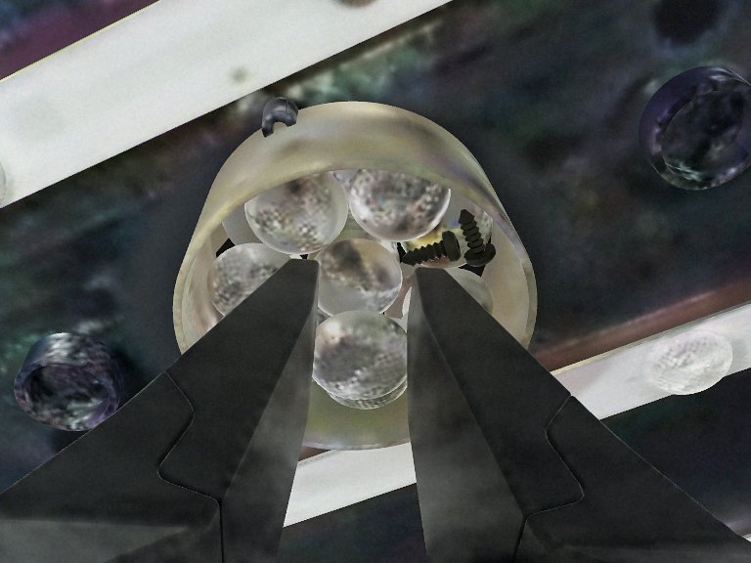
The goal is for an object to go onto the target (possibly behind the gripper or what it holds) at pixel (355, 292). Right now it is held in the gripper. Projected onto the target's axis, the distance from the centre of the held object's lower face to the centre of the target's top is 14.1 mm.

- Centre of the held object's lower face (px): [359, 352]
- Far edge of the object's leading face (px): [362, 392]
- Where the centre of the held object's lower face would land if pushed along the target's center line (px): [355, 295]
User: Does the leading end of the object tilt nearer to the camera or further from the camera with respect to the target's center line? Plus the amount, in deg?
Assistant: Further, 1 degree
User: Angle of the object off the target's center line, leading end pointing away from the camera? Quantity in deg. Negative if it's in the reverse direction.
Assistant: 1
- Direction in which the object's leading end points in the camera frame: [-0.01, -0.56, 0.83]
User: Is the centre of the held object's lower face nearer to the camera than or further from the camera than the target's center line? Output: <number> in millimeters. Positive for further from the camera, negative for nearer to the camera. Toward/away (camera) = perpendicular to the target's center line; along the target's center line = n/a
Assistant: 0.5
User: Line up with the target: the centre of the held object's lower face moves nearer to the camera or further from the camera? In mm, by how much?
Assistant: Nearer, 0.5 mm
